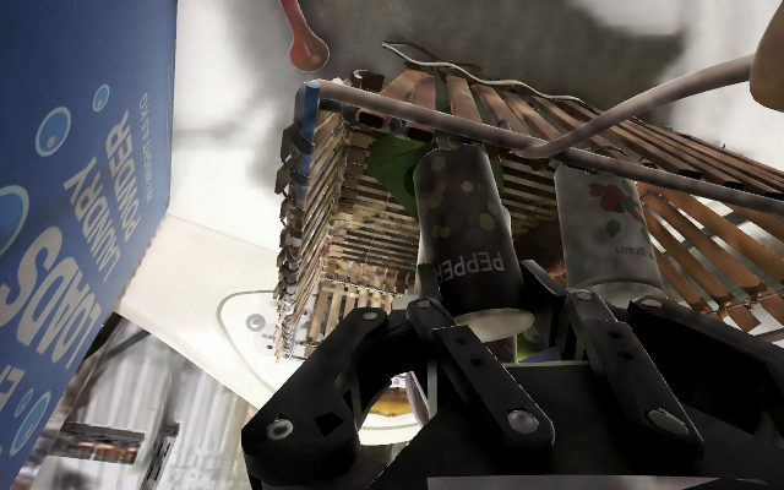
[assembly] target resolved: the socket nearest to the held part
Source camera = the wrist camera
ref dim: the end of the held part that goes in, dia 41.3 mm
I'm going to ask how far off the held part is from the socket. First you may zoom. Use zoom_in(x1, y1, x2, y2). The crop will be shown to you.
zoom_in(230, 20, 570, 360)
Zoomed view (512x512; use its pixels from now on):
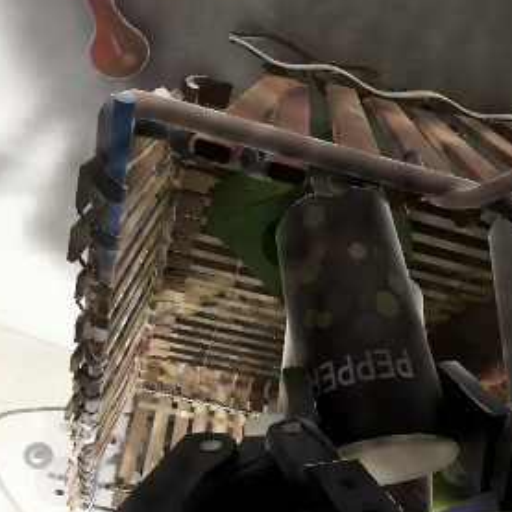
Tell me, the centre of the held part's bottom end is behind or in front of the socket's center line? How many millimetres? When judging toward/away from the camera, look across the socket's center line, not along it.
In front, 21.7 mm
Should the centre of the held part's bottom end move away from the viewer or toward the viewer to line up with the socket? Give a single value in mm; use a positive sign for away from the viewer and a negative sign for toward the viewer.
+21.7
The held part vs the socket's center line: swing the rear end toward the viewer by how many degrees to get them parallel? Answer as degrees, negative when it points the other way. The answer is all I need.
+2.5
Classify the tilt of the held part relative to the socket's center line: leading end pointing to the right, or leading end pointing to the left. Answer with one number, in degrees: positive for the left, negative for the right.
+11.9
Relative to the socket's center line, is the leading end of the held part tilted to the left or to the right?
Left
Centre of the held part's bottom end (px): (331, 224)
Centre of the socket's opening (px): (312, 245)
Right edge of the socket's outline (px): (365, 247)
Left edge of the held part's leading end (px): (276, 231)
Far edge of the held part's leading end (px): (328, 259)
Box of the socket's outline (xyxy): [260, 208, 365, 277]
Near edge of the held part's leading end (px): (335, 183)
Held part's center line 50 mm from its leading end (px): (358, 344)
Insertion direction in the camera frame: [0.12, -0.84, 0.52]
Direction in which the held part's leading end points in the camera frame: [-0.09, -0.86, 0.50]
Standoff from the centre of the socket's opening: 9.1 mm
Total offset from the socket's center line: 22.7 mm
